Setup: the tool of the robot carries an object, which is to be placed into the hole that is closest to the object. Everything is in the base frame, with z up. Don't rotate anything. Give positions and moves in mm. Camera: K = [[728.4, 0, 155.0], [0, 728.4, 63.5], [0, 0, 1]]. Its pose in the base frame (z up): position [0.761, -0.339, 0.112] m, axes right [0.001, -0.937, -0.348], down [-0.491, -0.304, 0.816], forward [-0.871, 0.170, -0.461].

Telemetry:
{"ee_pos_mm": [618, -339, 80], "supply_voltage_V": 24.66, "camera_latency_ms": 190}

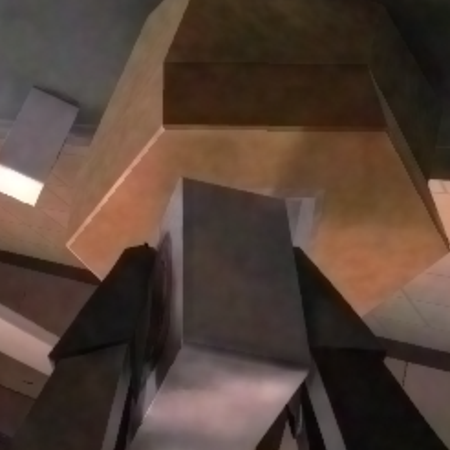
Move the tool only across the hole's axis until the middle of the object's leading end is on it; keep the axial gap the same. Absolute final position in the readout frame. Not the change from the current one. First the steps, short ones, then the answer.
Now at [618, -339, 80]
Move by [-20, -17, 3]
x: 618 - 20 = 598
y: -339 - 17 = -356
z: 80 + 3 = 83
Answer: [598, -356, 83]
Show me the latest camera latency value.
190 ms
